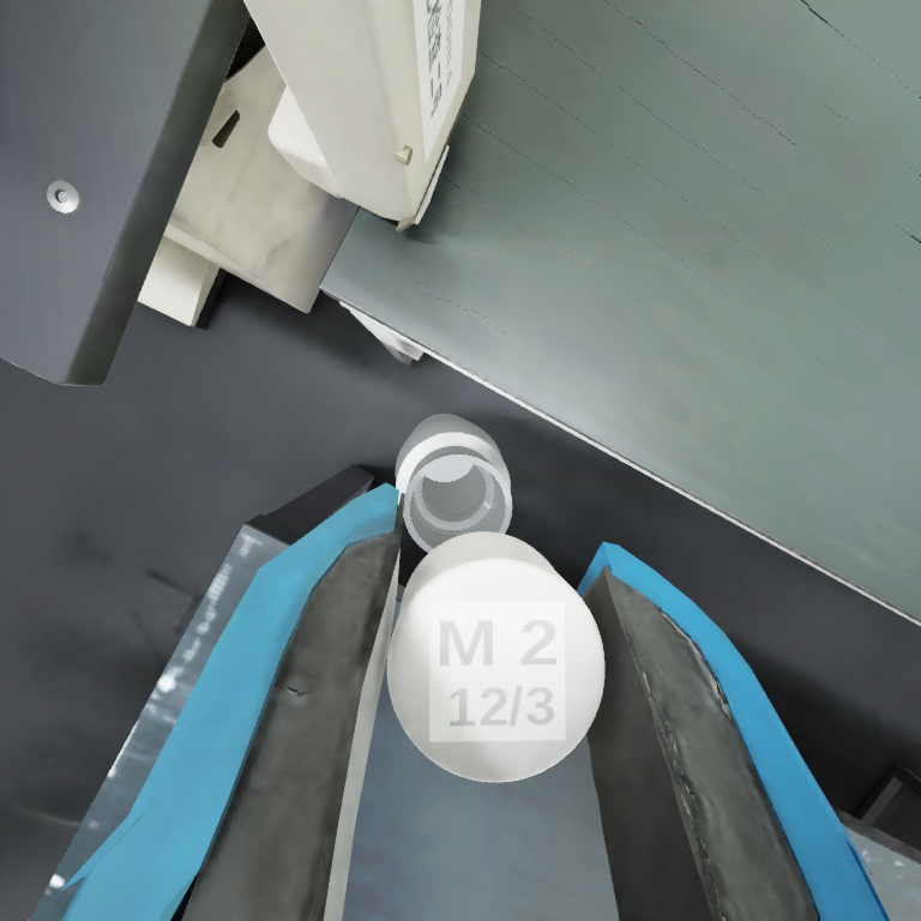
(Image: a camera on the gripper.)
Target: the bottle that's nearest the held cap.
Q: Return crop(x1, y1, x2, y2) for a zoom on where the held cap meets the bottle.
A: crop(250, 440, 660, 850)
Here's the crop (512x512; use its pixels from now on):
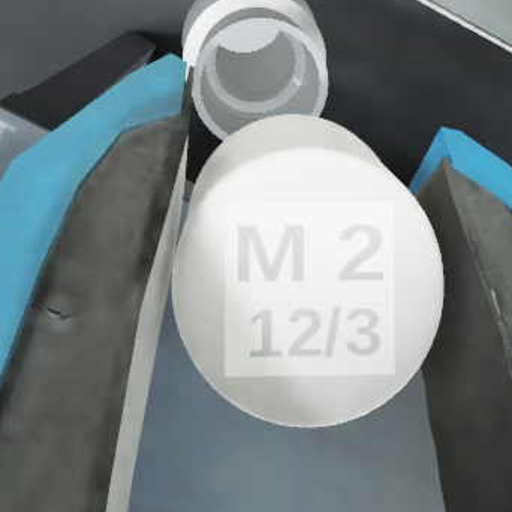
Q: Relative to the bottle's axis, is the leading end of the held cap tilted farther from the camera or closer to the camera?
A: farther
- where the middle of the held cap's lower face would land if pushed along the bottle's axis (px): (278, 155)
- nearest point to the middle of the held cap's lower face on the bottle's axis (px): (270, 128)
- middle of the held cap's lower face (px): (293, 218)
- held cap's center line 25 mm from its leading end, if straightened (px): (315, 313)
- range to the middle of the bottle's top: 12.2 cm
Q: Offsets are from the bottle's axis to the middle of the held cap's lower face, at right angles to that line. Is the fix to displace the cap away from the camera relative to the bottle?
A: No
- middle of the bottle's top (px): (260, 85)
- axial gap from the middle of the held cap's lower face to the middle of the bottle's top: 30.2 mm
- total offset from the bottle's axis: 19.5 mm
